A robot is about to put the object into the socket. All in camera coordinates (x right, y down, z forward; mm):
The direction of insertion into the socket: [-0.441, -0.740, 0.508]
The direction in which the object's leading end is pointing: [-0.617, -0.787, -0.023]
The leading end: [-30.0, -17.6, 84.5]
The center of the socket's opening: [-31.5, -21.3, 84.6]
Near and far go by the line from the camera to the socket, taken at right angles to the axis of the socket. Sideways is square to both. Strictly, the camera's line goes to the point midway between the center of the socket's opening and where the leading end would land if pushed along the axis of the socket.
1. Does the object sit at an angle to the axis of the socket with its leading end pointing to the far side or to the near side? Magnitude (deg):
near side, 29 degrees
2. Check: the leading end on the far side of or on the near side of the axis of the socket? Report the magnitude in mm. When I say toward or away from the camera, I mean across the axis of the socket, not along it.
far side, 2 mm
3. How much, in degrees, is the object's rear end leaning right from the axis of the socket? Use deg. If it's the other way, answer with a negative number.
16
